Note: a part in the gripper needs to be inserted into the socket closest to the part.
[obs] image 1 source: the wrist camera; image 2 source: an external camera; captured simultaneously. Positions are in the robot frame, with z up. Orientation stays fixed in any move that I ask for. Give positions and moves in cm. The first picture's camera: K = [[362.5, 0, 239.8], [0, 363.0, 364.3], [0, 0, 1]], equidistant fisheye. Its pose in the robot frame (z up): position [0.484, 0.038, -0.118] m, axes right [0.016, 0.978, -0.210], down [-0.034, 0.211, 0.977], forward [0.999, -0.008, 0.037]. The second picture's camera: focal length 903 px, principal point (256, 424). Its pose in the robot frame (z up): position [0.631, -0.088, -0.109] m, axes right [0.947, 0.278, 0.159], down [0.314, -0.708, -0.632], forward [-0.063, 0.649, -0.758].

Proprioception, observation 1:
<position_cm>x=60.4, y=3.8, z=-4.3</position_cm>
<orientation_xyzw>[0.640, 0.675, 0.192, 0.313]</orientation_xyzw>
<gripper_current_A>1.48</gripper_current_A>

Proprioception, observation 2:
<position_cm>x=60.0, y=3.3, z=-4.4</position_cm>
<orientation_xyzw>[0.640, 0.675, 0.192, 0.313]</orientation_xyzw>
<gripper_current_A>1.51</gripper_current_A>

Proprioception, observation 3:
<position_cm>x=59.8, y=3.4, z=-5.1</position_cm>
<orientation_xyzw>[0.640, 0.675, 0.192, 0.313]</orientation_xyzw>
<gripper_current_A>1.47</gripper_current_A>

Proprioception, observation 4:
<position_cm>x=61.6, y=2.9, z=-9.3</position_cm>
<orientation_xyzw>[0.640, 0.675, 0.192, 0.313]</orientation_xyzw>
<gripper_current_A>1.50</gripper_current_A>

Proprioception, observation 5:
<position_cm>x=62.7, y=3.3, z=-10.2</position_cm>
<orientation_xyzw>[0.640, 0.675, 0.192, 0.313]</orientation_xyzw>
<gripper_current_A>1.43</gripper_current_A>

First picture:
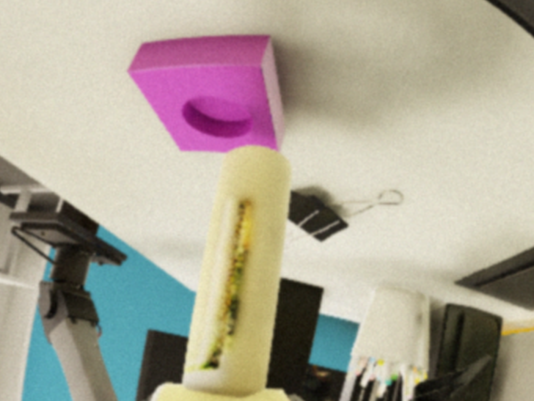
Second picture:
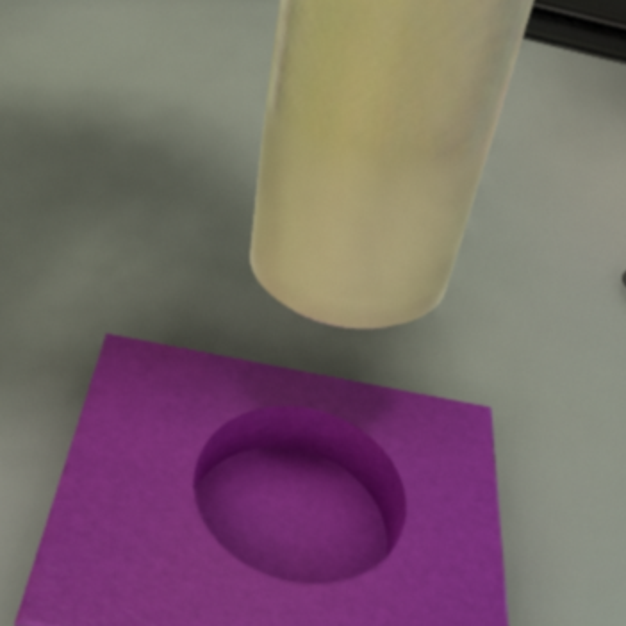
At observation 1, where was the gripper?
x=60.4, y=3.8, z=-4.3

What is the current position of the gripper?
x=62.7, y=3.3, z=-10.2

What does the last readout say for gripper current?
1.43 A
